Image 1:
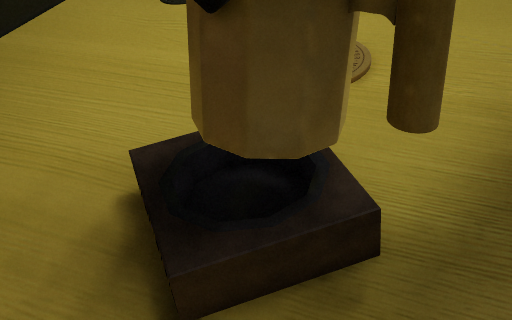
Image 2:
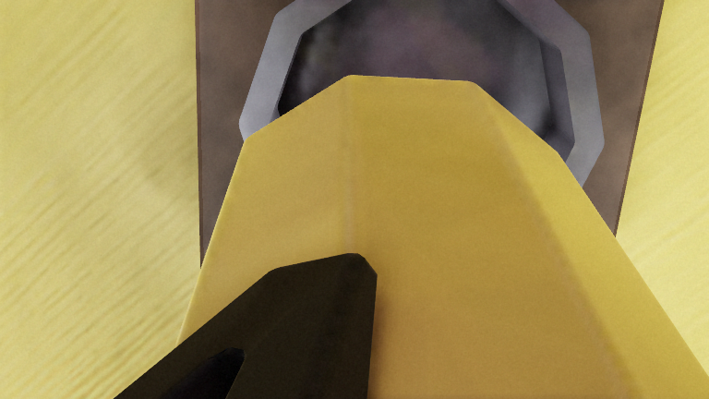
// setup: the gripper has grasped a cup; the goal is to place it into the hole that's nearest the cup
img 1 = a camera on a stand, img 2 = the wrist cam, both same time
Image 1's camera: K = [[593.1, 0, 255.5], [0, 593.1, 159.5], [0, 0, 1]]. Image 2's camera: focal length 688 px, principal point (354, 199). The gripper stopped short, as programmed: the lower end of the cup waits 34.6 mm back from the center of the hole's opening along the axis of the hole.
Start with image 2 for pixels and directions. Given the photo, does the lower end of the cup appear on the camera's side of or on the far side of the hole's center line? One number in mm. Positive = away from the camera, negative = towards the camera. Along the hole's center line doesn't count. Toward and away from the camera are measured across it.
+12.5
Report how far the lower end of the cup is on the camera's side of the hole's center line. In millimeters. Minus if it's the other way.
-12.5
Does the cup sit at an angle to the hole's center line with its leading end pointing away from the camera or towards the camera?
Towards
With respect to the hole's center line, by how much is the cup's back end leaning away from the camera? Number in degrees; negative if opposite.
+9
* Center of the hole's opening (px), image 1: (243, 173)
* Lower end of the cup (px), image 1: (268, 122)
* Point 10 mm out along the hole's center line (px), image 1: (241, 159)
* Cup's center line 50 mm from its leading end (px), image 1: (272, 31)
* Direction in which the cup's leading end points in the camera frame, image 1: [-0.03, 0.85, 0.52]
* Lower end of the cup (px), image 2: (393, 237)
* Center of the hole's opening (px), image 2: (422, 134)
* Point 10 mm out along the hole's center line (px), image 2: (426, 144)
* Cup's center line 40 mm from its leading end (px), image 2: (407, 356)
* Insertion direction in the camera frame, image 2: [0.00, -0.34, 0.94]
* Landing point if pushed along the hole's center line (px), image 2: (386, 187)
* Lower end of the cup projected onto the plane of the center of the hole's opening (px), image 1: (274, 173)
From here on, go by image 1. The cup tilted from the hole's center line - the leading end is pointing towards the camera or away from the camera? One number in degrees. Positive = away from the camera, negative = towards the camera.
-4
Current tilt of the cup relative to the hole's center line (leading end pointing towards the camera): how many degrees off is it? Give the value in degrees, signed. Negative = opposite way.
+4
